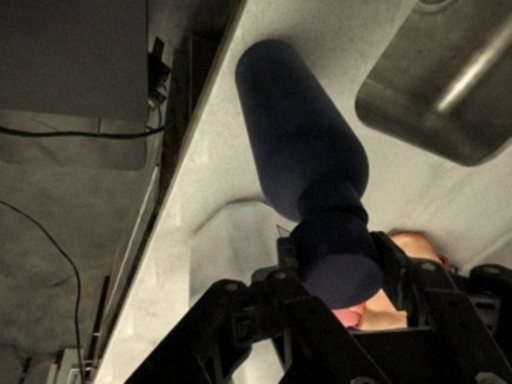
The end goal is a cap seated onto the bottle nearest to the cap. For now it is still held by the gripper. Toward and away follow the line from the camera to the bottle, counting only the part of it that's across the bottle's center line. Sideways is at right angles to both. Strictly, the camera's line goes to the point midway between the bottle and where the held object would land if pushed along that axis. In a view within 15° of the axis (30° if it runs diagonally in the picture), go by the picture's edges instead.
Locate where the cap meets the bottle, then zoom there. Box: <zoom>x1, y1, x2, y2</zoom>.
<zoom>240, 180, 410, 350</zoom>
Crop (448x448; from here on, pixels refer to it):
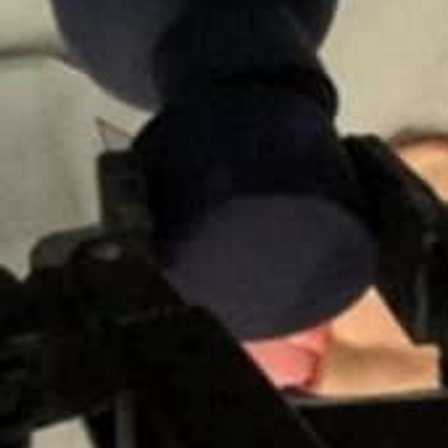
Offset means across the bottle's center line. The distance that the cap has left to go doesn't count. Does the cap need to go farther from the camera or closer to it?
Farther from the camera, by 7.1 mm.
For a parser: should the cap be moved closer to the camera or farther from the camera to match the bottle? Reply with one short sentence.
It should be moved farther from the camera.
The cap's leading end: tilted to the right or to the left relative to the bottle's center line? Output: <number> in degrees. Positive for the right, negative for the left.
+5
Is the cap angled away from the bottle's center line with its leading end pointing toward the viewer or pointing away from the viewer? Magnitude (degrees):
away, 7°
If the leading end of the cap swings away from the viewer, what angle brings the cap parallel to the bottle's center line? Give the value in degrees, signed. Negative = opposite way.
-7
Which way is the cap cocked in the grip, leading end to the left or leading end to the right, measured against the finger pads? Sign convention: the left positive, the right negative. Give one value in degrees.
0
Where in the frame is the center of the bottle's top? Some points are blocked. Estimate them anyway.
(254, 124)
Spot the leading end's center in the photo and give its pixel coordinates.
(230, 161)
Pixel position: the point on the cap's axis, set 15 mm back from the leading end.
(245, 220)
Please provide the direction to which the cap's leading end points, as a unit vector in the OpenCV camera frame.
[-0.01, -0.61, 0.79]
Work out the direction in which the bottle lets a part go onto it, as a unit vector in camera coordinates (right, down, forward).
[-0.15, -0.66, 0.73]
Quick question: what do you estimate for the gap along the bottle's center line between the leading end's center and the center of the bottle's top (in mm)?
11.7 mm
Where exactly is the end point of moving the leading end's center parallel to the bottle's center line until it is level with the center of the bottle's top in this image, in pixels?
(213, 118)
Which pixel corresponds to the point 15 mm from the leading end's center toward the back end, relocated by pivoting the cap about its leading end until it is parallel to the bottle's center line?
(255, 223)
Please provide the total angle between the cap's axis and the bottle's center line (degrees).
9°
